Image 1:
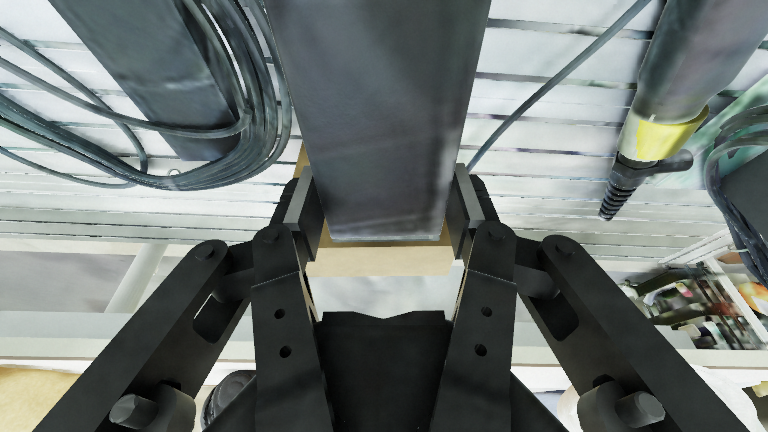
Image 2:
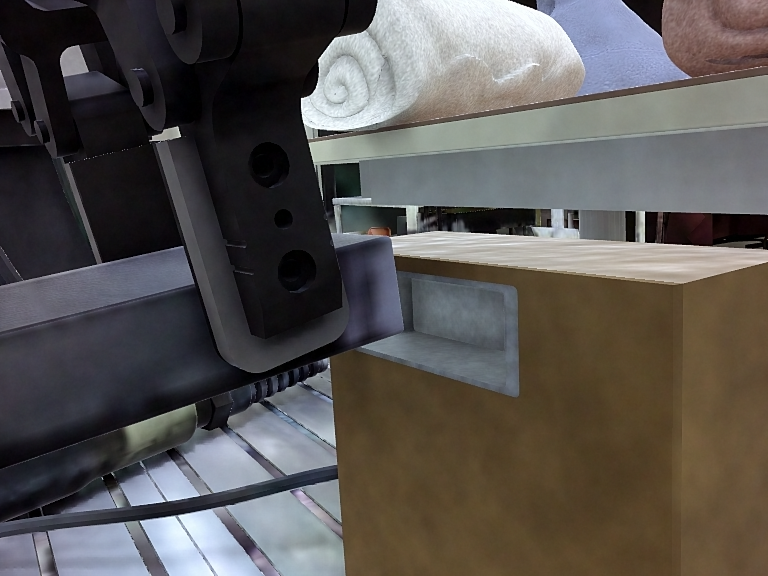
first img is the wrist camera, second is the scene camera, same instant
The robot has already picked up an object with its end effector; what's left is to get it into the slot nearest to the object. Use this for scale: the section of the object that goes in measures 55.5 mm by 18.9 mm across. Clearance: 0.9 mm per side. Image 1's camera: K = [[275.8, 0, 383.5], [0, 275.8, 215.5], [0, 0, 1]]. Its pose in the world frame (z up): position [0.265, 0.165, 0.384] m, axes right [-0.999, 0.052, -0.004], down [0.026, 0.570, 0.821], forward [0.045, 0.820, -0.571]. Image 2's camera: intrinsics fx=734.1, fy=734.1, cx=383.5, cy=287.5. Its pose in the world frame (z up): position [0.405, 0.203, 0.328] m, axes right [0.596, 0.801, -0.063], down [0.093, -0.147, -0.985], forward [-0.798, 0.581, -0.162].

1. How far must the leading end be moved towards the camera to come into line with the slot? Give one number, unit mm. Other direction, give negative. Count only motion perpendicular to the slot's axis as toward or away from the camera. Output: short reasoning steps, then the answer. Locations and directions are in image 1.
Image 1: leading end at [385, 222], slot at [385, 225]
Image 2: leading end at [322, 274], slot at [417, 321]
Let g be the gap along the axis, d the offset away from image 1's camera, and s the offset to the right in image 1
s ≈ -0.1 mm
In image 1 it looks 1.1 mm out along the axis: 0.54 g + 0.84 d = 1.1
In image 2 it looks 17.9 mm out along the axis: 0.79 g + 0.12 d + 0.6 s = 17.9
Solving: g = 25.0 mm, d = -14.7 mm
So: -14.7
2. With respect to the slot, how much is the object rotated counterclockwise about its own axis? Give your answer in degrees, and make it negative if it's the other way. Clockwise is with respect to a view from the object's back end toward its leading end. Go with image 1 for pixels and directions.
1
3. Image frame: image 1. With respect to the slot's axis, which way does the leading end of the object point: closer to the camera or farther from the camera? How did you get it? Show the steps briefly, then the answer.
Leading end at [385, 222]
50 mm back along its center line: [378, 139]
If it were straight, that would be at [379, 148]
The difference has a component of 9.0 px farther from the camera
At about 1.79 px/mm, that's 9.0 / 1.79 = 5.0 mm
Its back end leans asin(5.0 / 50) = 6° that way, so its leading end points closer to the camera
So: closer
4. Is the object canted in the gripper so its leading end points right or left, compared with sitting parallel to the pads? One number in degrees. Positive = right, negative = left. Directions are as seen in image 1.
2
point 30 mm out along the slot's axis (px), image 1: [383, 194]
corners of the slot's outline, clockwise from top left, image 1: [341, 212], [430, 210], [433, 238], [338, 240]
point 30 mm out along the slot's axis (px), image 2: [309, 346]
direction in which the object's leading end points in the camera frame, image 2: [0.79, -0.25, 0.57]
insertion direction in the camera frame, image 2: [0.80, -0.15, 0.58]
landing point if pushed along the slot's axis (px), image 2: [411, 260]
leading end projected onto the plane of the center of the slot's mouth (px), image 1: [387, 246]
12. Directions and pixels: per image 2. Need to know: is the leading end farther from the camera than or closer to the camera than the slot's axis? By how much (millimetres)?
2.2 mm closer
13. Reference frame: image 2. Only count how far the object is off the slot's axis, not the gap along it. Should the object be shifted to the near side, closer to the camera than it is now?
No
